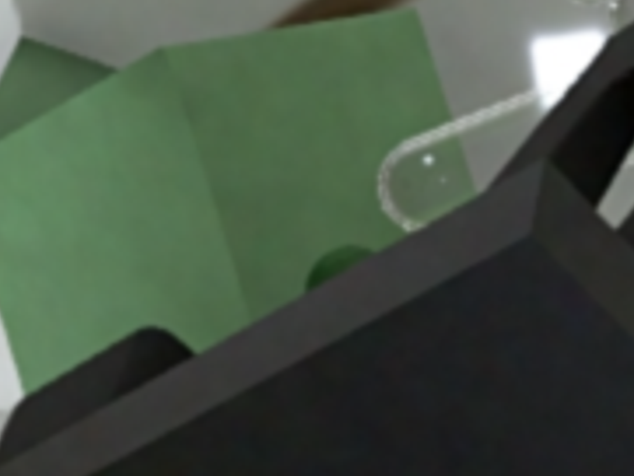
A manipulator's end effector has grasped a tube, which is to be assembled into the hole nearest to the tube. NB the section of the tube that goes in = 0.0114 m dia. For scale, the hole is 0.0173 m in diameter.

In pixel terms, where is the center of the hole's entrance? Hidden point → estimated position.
[361, 313]
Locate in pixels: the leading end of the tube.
[394, 197]
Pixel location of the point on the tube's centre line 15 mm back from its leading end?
[480, 164]
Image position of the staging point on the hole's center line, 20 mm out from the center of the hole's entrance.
[466, 275]
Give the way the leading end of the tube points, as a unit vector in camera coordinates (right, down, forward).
[-0.69, 0.27, 0.67]
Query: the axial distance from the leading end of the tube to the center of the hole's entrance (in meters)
0.0105 m
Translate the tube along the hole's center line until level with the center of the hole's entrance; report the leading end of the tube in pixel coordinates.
[342, 219]
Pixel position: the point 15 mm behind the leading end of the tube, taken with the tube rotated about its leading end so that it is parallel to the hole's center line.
[475, 162]
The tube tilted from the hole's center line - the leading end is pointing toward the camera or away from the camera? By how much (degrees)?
toward, 2.6°
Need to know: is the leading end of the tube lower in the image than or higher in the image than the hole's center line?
higher
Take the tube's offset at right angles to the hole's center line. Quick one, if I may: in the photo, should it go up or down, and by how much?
Down, 11.7 mm
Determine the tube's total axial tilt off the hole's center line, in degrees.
3.0°
